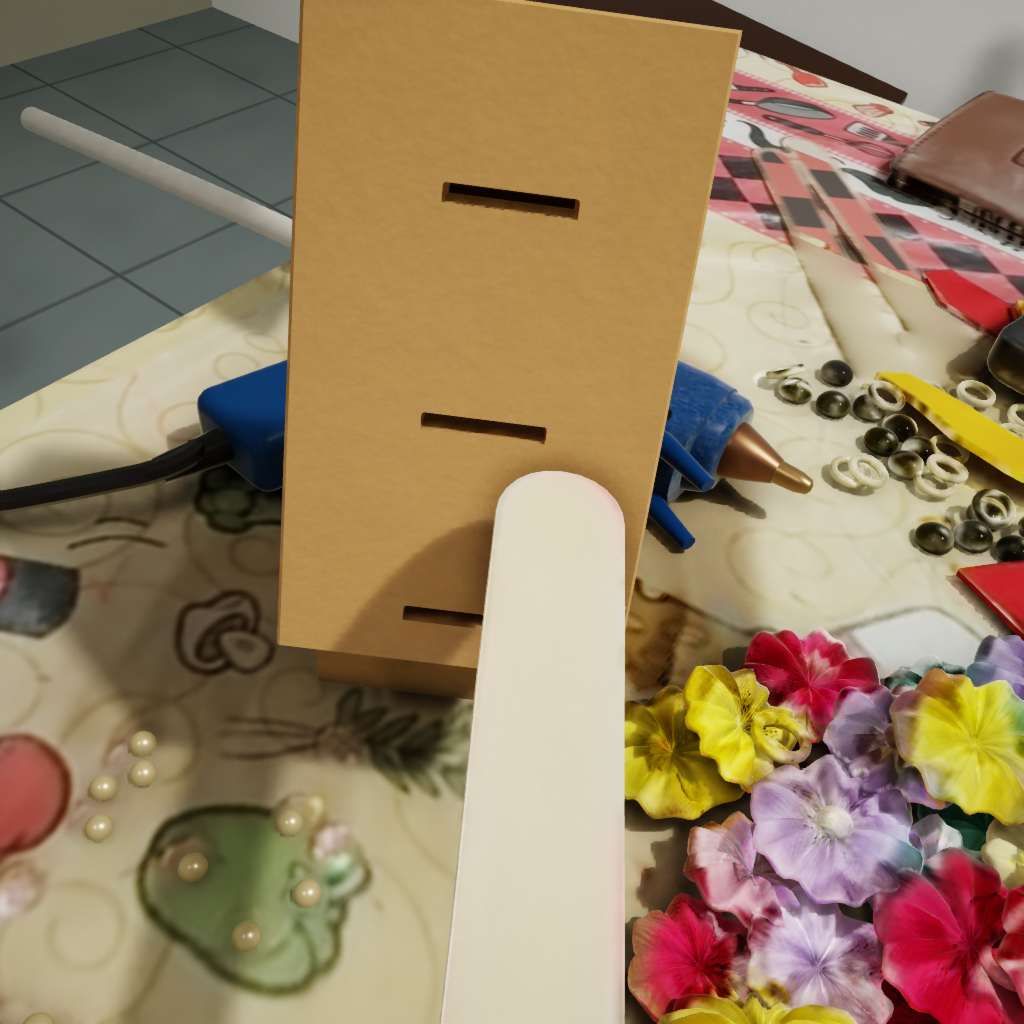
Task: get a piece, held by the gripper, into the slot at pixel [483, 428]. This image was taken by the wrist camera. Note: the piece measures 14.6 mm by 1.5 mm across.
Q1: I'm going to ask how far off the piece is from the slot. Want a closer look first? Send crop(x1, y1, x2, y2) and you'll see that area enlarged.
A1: crop(250, 250, 810, 810)
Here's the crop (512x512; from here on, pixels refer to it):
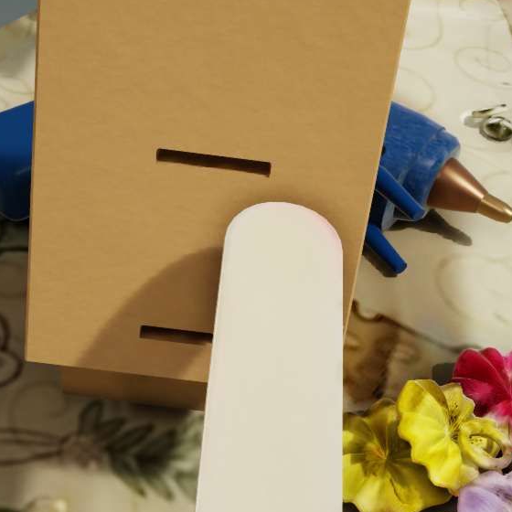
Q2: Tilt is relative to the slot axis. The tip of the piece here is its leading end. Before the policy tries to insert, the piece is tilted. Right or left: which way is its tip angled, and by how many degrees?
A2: Right, 2.4 degrees
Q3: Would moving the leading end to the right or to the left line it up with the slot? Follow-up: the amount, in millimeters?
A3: 9.6 mm left
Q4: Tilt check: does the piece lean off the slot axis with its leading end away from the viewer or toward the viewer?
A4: toward
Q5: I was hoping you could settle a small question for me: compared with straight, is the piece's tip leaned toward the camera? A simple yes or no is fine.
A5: Yes
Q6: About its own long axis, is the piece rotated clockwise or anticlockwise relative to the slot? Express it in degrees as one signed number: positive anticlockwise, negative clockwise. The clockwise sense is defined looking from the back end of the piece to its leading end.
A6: -0.4
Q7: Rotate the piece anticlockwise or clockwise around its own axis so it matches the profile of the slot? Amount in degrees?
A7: 0.4 deg anticlockwise
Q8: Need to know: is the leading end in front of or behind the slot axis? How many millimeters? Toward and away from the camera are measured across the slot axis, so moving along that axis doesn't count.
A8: 3.3 mm behind
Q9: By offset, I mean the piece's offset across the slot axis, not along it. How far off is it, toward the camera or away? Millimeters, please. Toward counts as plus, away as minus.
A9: -3.3 mm
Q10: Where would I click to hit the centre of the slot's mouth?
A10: (213, 163)
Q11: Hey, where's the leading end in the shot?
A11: (285, 205)
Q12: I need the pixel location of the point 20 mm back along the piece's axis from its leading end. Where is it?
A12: (278, 334)
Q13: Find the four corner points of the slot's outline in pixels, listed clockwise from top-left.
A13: (156, 148), (271, 162), (269, 177), (155, 163)
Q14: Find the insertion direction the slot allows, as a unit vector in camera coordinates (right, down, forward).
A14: [0.02, -0.39, 0.92]
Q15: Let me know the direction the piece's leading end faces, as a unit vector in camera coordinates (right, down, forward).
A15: [0.08, -0.75, 0.65]
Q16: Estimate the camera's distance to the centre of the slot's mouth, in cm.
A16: 12.1 cm
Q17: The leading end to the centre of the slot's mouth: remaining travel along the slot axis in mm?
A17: 6.0 mm
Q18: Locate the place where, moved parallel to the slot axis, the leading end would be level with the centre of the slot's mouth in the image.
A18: (284, 189)
